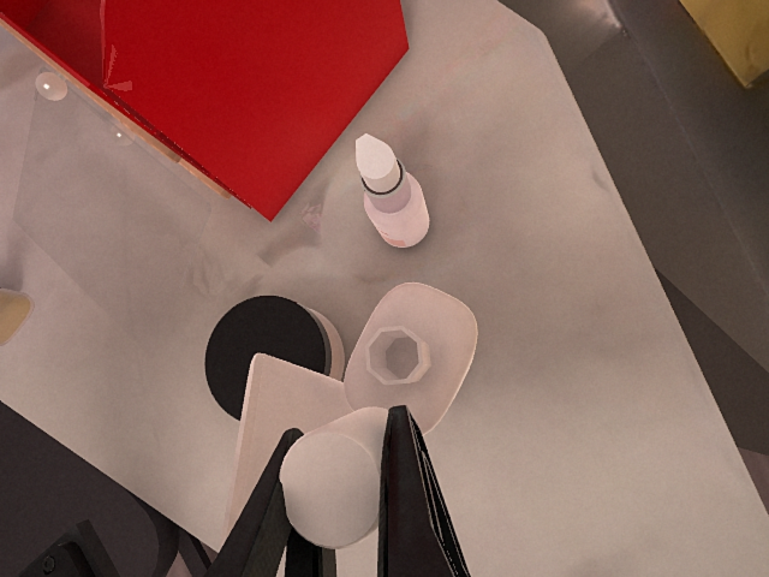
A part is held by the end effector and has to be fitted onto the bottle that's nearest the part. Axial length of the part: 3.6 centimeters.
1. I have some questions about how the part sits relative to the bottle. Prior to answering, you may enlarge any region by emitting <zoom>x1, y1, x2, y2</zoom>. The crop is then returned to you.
<zoom>130, 177, 530, 577</zoom>
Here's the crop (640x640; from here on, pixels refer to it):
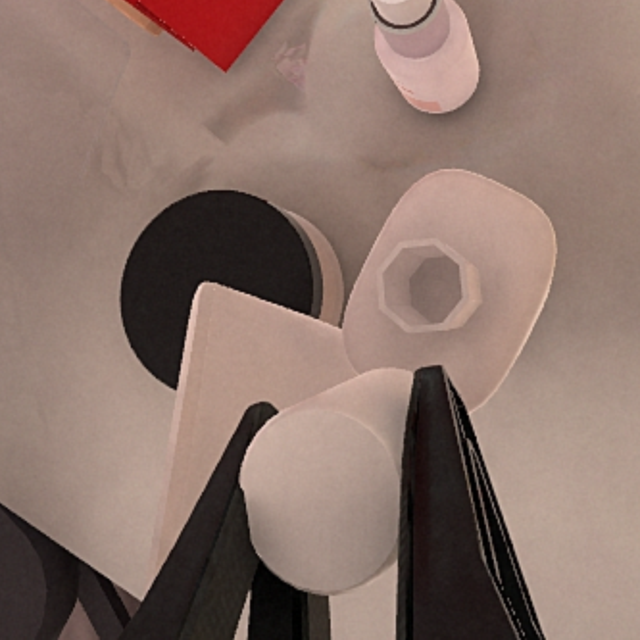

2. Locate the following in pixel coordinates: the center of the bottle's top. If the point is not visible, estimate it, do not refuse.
(421, 285)

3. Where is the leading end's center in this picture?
(390, 441)

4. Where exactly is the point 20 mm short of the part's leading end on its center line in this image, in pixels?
(356, 469)

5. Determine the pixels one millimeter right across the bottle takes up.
4.7

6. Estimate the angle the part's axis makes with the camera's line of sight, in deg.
19

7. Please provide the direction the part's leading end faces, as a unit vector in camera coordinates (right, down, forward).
[0.24, 0.13, 0.96]

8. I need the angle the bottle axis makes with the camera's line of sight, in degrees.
9

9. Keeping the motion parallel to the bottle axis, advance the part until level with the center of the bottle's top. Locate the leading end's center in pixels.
(410, 425)

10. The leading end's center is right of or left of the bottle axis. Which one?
Left

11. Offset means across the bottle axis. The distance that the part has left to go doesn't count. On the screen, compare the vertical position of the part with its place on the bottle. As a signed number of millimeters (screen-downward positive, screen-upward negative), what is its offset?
+28.5 mm

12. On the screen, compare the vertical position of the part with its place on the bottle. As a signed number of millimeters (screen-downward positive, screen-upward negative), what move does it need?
-28.5 mm

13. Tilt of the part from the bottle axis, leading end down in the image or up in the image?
Up

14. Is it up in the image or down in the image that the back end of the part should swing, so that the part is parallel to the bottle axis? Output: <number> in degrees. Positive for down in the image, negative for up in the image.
-2
